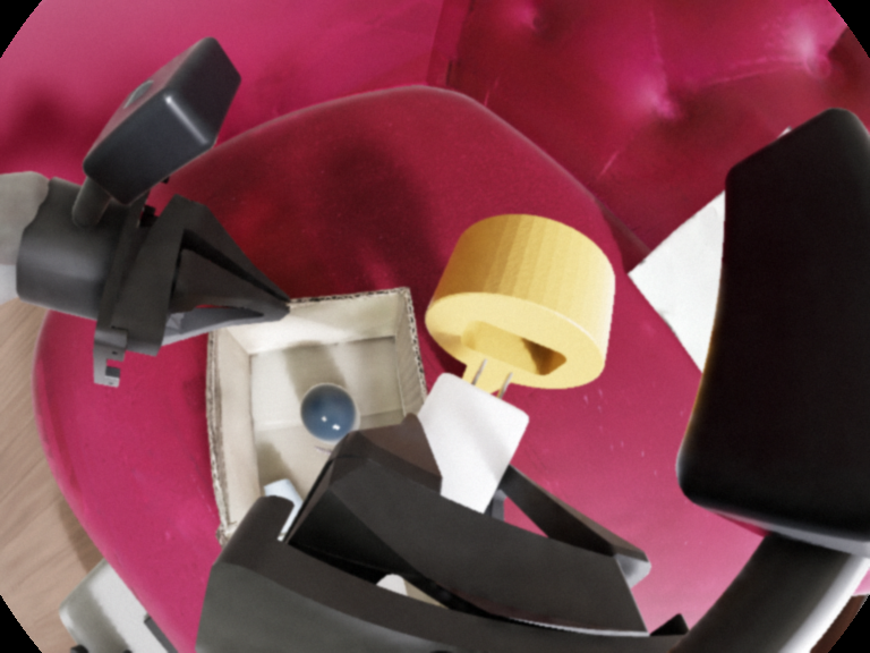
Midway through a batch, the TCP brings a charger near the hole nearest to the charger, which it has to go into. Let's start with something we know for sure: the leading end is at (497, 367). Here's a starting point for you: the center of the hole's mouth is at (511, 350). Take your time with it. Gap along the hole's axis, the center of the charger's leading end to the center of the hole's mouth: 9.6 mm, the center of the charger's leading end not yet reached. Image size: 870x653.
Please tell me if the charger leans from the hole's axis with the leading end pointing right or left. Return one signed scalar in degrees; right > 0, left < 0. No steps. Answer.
7
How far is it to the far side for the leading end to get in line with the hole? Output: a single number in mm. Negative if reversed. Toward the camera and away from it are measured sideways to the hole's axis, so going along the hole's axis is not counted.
0.3
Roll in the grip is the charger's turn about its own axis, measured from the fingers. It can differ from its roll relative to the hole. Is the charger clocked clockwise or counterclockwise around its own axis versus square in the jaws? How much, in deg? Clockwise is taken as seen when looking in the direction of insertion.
12° counterclockwise
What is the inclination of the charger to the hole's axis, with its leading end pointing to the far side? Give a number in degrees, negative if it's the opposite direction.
-2
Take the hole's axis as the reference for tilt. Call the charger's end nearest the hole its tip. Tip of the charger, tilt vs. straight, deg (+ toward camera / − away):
2°
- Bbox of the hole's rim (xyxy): [457, 316, 572, 377]
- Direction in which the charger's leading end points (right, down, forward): [0.47, -0.82, 0.34]
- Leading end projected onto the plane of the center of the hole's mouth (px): (503, 347)
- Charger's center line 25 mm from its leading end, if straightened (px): (479, 420)
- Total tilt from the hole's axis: 8°
